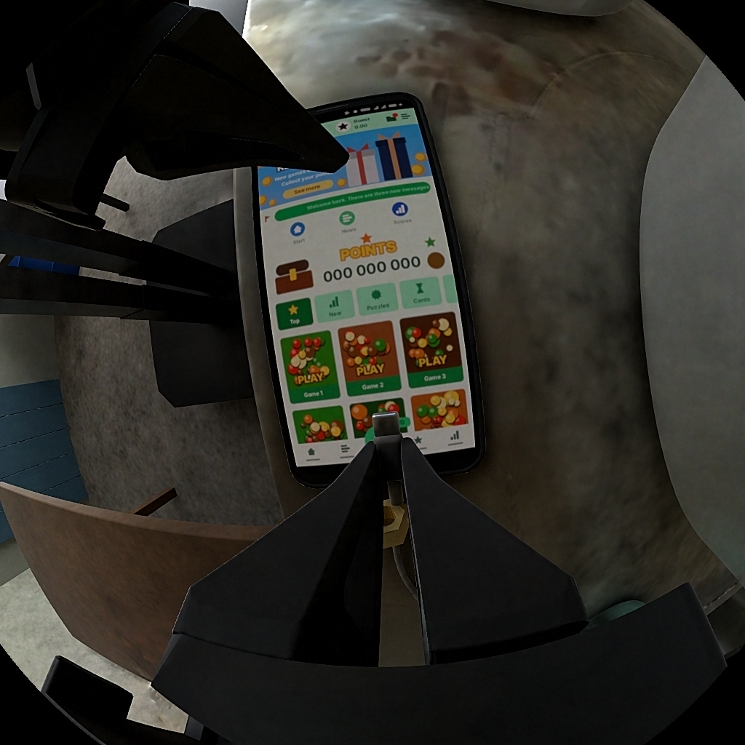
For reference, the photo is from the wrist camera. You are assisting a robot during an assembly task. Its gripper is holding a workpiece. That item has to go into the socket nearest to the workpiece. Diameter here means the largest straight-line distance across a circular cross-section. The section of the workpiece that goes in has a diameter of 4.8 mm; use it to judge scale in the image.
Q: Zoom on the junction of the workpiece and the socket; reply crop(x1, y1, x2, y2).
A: crop(330, 400, 470, 540)
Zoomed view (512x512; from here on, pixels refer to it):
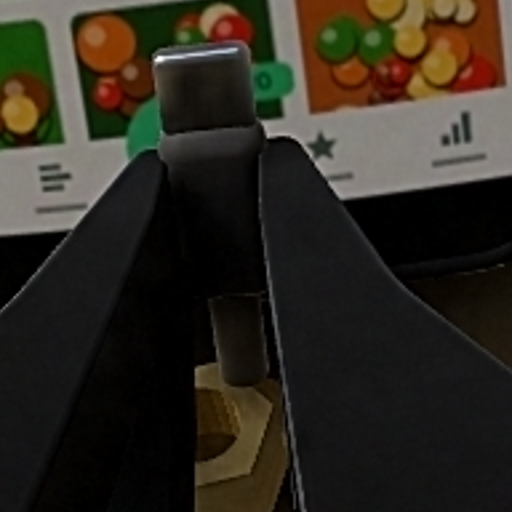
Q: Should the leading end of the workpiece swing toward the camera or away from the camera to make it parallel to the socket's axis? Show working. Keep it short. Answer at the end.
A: Leading end at (244, 370)
30 mm back along its center line: (209, 119)
If it were straight, that would be at (196, 183)
The difference has a component of 65.3 px away from the camera
At about 9.17 px/mm, that's 65.3 / 9.17 = 7.1 mm
Its rear end leans asin(7.1 / 30) = 14° that way, so its leading end points toward the camera
Answer: away
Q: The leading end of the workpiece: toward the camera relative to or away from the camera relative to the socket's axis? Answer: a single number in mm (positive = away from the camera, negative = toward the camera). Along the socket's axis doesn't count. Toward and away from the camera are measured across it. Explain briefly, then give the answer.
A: Leading end at (244, 370), socket at (197, 424)
Gap along the axis ≈ 2.2 mm
Pushed straight in, it lands at (246, 381)
Its miss has a component of 27.7 px away from the camera
Scale that way ≈ 8.6 px/mm
Offset = 27.7 / 8.6 = 3.2 mm
Answer: 3.2
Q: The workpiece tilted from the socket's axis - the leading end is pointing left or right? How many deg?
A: 5° left
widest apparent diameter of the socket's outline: 87 px
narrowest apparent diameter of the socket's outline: 74 px
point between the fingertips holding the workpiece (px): (223, 196)
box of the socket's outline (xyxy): [154, 387, 241, 462]
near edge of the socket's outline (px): (207, 461)
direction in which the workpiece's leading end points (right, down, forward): [0.14, 0.92, 0.37]
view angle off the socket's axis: 29°
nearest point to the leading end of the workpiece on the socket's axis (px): (194, 414)
